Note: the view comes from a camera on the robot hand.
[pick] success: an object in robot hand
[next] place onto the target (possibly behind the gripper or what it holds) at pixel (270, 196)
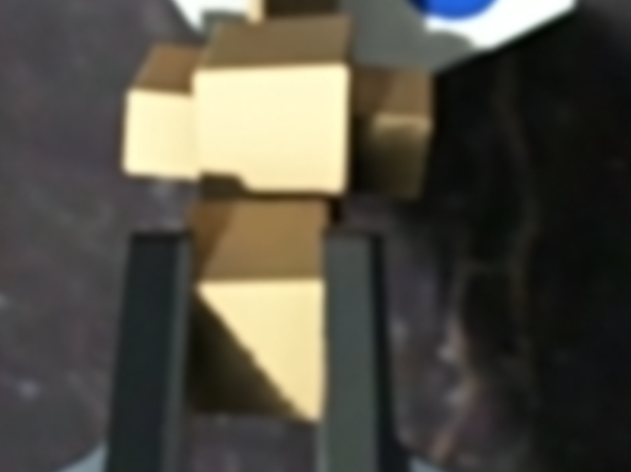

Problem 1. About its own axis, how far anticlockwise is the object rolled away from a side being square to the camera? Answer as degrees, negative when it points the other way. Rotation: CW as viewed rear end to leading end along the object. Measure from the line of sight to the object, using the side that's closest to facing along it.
+5
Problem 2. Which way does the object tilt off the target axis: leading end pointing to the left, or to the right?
Left
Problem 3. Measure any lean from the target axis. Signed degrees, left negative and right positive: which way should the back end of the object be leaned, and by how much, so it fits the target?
-7°
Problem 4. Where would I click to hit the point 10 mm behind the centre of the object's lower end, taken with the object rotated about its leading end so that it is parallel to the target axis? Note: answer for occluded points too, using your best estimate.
(244, 321)
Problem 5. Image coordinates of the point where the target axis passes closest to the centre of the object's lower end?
(267, 207)
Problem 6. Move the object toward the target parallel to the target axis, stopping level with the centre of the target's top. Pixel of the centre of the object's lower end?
(260, 253)
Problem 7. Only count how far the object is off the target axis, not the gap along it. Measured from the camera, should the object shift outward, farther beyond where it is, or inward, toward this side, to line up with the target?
Inward
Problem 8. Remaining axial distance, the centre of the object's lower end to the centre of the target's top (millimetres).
2.4 mm
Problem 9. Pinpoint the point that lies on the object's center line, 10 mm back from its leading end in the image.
(254, 325)
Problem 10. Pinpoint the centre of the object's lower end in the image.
(257, 265)
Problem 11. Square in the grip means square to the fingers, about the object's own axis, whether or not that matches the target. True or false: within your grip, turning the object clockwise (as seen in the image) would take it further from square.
False
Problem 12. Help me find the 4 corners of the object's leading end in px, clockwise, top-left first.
(180, 200), (326, 197), (330, 326), (193, 329)
